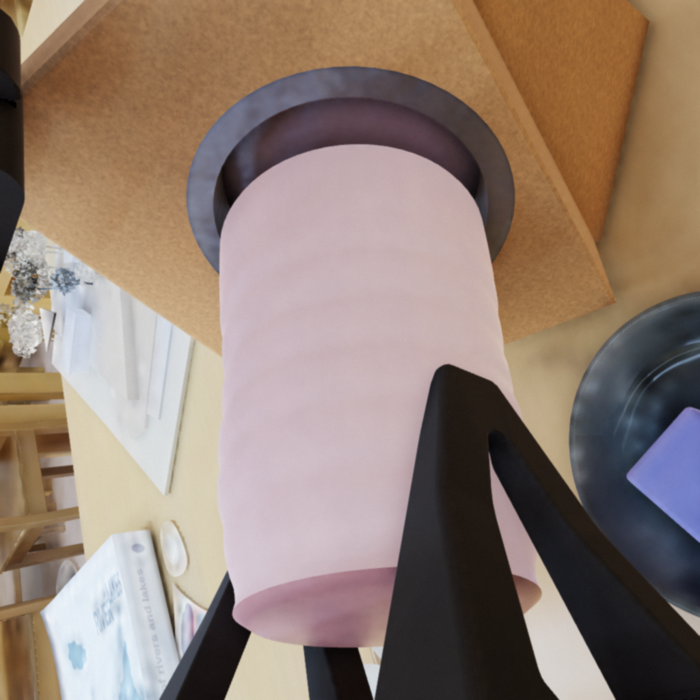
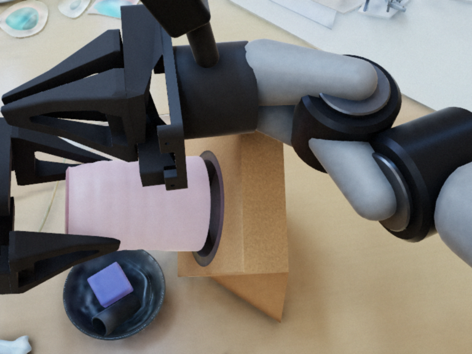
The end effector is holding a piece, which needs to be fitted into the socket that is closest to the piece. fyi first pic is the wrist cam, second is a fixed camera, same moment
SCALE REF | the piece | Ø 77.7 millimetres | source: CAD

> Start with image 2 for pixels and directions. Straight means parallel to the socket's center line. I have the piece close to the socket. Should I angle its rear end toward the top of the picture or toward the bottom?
Top
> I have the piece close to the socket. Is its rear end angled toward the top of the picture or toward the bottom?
Bottom
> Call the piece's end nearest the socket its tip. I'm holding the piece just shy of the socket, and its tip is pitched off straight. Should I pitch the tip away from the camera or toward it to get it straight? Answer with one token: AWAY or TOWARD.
AWAY
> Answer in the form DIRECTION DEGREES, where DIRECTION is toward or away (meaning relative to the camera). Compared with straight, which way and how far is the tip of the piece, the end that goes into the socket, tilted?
toward 3
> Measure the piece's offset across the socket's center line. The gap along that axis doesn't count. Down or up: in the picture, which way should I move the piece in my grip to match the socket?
down
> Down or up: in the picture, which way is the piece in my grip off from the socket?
up
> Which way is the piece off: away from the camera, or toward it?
away
